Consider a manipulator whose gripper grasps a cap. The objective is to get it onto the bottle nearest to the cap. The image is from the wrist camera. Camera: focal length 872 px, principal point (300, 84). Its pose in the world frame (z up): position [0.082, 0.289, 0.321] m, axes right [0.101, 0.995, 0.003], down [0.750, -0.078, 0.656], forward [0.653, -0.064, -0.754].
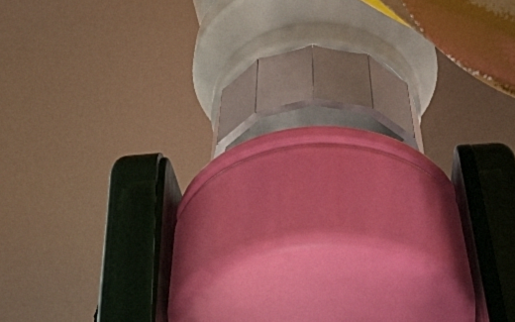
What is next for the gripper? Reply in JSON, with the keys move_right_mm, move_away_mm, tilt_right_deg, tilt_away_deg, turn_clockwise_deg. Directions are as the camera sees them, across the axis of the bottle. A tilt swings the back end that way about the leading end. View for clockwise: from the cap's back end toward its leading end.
{"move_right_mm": -0.1, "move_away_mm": 5.8, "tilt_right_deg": -1, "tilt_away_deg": 1, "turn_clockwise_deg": 0}
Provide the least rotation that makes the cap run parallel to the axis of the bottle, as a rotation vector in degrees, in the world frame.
[1, 1, 0]
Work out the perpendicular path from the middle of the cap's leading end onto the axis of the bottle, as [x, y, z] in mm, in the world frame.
[5.7, -0.5, 0.0]
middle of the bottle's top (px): (317, 179)
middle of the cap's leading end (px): (319, 225)
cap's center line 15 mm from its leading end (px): (322, 317)
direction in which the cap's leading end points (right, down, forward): [-0.01, -0.64, 0.76]
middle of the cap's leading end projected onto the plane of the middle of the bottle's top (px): (317, 153)
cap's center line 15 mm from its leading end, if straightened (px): (321, 318)
